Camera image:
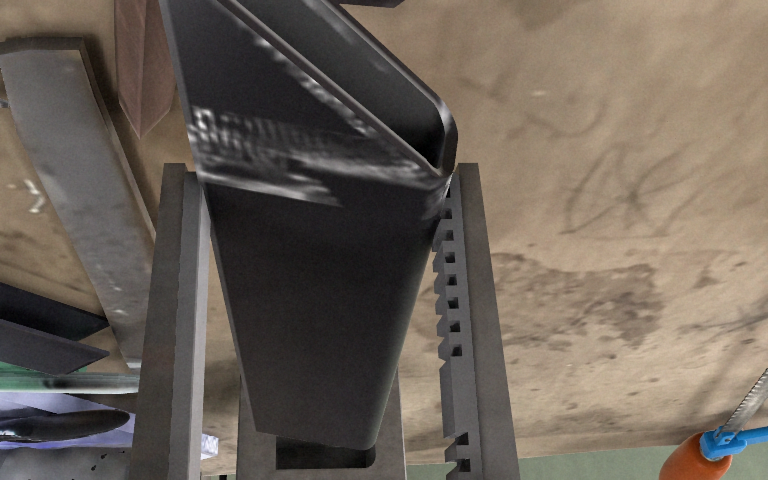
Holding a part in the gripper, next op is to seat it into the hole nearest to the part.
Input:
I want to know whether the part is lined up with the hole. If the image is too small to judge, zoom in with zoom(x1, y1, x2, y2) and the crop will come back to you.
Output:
zoom(160, 120, 520, 480)
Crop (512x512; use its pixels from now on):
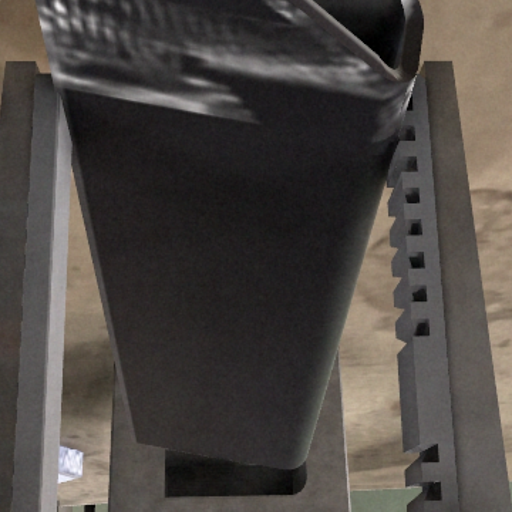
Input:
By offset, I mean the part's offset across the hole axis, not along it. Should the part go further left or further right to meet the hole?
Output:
right
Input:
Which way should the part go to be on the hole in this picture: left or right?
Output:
right
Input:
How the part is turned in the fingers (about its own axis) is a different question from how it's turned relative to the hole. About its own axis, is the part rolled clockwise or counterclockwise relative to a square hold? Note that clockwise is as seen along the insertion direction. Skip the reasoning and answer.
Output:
Clockwise
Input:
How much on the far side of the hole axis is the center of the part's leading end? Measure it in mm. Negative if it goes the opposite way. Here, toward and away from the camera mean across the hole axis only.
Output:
-11.7
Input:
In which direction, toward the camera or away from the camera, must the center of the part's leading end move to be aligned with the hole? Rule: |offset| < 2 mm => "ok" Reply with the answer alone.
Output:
Away
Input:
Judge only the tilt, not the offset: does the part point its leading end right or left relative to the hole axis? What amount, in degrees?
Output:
Right, 4°
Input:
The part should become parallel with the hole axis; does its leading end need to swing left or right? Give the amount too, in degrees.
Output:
Left, 4°
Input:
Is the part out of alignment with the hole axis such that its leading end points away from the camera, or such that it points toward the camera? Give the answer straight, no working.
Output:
Away
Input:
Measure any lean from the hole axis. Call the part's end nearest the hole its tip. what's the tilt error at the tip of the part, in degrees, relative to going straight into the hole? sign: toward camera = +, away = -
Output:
-2°
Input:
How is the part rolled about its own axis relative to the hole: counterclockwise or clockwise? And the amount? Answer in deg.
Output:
Clockwise, 12°
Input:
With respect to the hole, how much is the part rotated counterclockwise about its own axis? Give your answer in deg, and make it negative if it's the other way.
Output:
-12
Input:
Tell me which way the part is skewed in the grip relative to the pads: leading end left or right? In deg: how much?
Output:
Left, 1°
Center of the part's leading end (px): x=225, y=425
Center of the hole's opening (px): x=236, y=467
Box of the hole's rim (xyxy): [164, 439, 307, 497]
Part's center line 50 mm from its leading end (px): x=228, y=351
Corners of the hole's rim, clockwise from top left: x=165, y=440, x=304, y=439, x=307, y=494, x=164, y=497
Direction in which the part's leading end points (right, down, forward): [-0.09, 0.51, 0.86]
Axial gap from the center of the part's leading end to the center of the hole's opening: 70.9 mm
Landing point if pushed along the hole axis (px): x=204, y=498
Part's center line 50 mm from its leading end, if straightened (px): x=246, y=350
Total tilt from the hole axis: 4°
